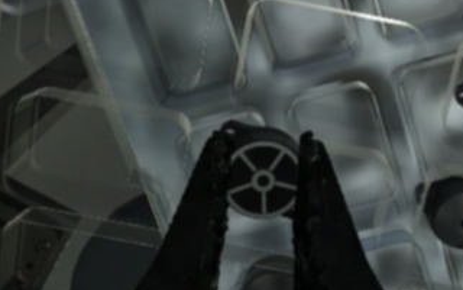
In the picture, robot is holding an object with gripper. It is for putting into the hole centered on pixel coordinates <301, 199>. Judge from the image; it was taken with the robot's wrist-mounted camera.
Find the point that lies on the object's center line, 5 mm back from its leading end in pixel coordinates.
x=263, y=177
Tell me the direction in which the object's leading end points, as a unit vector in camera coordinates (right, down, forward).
[-0.08, -0.18, 0.98]
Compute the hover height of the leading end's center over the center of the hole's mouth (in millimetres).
8.7
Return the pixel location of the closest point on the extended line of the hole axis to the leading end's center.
x=300, y=219
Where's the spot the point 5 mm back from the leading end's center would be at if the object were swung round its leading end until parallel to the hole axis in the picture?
x=260, y=178
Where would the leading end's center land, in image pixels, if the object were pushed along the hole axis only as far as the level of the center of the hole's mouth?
x=265, y=150
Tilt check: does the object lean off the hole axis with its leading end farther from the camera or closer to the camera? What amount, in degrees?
2° farther
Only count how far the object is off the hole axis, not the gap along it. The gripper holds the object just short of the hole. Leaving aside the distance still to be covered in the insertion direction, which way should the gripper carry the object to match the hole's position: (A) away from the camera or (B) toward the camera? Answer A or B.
A
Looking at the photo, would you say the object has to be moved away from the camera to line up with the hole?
Yes
